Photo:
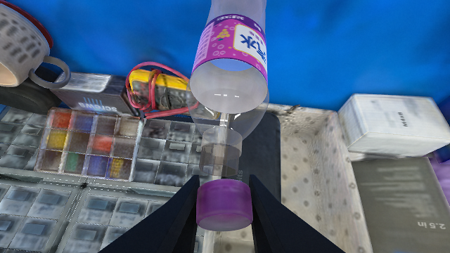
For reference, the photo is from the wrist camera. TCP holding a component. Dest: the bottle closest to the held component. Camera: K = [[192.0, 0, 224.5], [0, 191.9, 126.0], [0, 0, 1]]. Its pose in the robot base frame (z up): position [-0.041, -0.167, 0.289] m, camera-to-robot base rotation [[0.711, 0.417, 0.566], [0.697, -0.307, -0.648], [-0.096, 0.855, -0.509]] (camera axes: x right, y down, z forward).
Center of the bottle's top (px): (218,170)
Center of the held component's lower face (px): (223,191)
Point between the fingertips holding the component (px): (224,182)
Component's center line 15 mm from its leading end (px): (224,219)
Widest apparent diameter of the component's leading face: 53 px
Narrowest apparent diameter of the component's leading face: 24 px
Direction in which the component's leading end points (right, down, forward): [-0.03, -0.72, 0.69]
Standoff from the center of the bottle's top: 11.9 mm
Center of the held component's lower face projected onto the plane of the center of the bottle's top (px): (225,171)

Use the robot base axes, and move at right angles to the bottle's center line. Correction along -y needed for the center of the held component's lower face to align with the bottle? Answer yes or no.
Yes

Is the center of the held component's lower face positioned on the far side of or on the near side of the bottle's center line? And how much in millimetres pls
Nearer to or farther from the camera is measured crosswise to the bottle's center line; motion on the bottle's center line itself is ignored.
0.0 mm

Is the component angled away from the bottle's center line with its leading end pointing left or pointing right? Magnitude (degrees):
Left, 7°

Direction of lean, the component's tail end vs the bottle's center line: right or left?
Right

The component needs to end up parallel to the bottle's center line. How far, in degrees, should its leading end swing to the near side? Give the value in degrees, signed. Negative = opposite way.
13

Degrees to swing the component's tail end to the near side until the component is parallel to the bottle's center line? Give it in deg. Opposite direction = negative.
-13

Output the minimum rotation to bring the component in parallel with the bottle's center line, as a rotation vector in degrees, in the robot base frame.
[14, 4, 0]

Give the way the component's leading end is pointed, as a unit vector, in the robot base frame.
[0.07, -0.25, -0.97]

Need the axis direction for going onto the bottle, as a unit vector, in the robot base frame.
[0.00, 0.00, -1.00]
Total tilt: 15°
